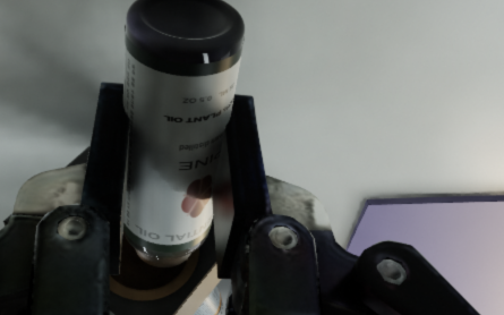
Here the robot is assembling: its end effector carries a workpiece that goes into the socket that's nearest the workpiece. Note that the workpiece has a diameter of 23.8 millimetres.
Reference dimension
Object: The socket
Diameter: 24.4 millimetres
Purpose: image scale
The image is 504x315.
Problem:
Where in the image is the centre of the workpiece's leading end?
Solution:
[163, 243]

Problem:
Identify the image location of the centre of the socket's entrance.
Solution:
[145, 247]

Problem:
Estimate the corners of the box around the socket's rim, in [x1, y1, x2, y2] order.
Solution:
[100, 208, 189, 289]

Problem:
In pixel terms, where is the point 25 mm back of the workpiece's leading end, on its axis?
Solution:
[170, 178]

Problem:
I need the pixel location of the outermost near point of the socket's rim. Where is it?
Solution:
[142, 290]

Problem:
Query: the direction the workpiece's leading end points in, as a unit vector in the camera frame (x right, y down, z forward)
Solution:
[-0.13, 0.76, 0.63]

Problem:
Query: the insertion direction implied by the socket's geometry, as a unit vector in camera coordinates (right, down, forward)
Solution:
[-0.12, 0.58, 0.81]

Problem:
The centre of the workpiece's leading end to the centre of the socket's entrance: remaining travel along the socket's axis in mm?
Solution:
3 mm

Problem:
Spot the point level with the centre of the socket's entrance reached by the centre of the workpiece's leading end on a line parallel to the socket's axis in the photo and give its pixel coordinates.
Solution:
[163, 248]

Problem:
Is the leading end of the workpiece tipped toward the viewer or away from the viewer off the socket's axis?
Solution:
Toward

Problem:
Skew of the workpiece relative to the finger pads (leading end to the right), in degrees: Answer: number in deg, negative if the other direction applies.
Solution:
1.1

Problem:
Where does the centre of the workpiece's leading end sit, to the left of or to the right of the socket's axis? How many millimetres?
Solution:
5 mm right

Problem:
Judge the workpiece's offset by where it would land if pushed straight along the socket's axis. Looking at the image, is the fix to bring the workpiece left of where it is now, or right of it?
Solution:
The fix is to bring it left.

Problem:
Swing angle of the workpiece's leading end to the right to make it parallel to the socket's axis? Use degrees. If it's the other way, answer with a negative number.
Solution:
1.1
